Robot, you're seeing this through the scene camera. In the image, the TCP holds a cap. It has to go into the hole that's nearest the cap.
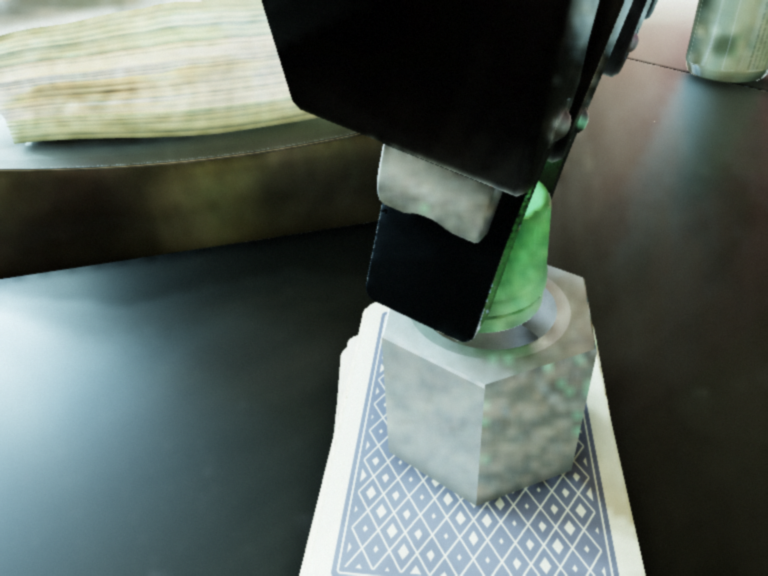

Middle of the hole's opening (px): [488, 304]
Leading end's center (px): [478, 294]
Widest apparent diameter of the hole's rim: 136 px
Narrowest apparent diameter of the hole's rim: 82 px
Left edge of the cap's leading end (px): [416, 291]
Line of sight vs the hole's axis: 52°
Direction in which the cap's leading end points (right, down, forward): [0.07, 0.81, 0.58]
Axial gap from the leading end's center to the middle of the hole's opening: 1.3 mm
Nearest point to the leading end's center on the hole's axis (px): [488, 299]
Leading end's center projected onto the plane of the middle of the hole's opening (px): [478, 299]
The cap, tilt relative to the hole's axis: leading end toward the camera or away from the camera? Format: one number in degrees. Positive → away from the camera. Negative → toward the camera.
-1
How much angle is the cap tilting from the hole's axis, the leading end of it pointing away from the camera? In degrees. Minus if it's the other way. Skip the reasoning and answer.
-1
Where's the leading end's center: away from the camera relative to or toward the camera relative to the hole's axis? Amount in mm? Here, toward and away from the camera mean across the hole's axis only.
1.5 mm away
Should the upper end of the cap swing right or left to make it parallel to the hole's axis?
Right
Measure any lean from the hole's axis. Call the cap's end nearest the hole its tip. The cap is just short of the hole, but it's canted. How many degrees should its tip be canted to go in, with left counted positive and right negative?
+2°
